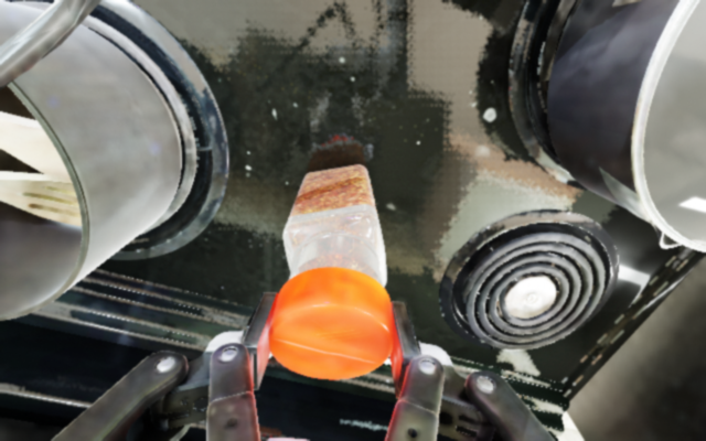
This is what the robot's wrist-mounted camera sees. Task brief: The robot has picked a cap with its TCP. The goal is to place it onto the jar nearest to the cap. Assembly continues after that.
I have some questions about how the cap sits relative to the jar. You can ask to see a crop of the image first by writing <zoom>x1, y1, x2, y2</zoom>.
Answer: <zoom>260, 230, 450, 420</zoom>
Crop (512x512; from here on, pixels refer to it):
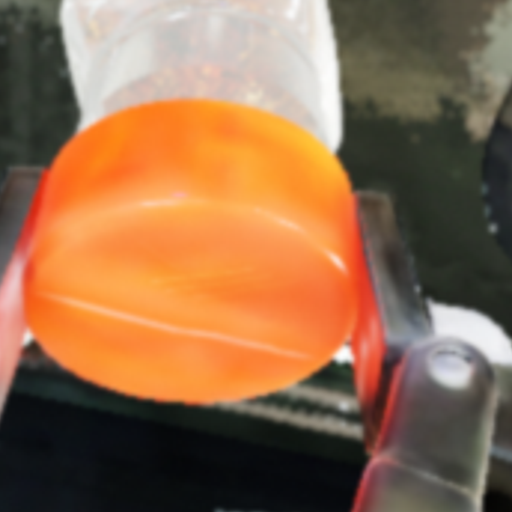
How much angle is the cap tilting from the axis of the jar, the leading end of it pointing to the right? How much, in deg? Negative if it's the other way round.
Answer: +1
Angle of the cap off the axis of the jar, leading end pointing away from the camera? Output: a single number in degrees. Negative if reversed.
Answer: -11
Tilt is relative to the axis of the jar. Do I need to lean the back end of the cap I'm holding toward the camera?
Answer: Yes.
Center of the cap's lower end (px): (198, 207)
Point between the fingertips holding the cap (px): (198, 213)
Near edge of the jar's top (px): (207, 65)
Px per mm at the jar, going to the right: 5.3
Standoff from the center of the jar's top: 0.8 cm
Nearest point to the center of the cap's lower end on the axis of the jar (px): (200, 207)
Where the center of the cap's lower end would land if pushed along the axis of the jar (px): (200, 180)
